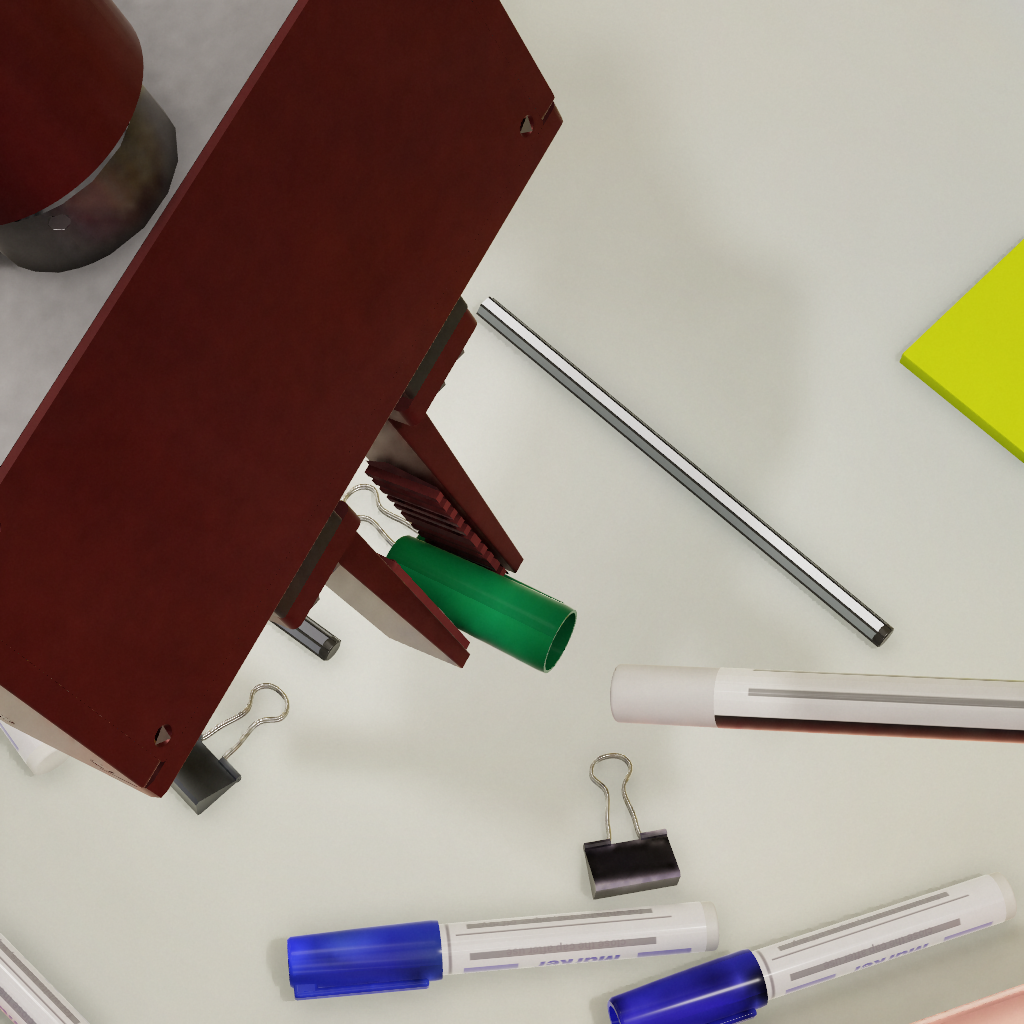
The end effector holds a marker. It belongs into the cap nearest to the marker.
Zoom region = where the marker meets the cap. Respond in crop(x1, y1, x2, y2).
crop(500, 580, 830, 910)
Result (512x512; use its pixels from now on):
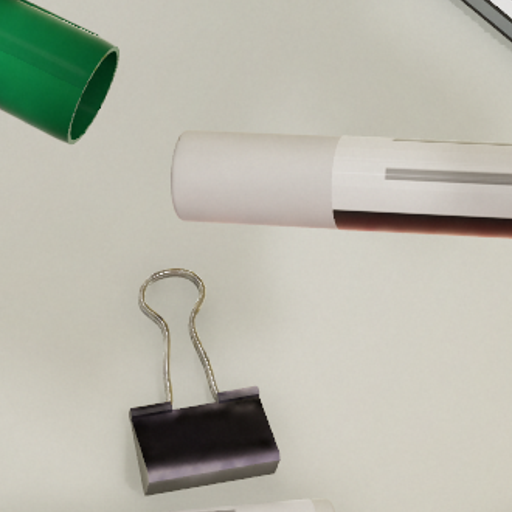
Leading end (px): (181, 175)
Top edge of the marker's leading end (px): (184, 129)
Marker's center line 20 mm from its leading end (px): (315, 181)
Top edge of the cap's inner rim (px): (115, 51)
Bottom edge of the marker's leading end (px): (178, 221)
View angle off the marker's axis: 75°
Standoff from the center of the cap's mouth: 0.0158 m
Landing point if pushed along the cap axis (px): (86, 128)

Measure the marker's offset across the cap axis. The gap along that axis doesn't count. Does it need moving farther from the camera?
No.

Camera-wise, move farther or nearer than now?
Nearer

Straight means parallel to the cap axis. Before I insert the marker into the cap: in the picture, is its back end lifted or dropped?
Lifted

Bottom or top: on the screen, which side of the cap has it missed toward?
bottom

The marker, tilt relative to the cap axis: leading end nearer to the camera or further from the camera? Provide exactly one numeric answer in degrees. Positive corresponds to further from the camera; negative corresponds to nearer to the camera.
6

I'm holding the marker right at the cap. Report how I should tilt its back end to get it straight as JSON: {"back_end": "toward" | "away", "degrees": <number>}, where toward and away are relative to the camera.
{"back_end": "away", "degrees": 6}
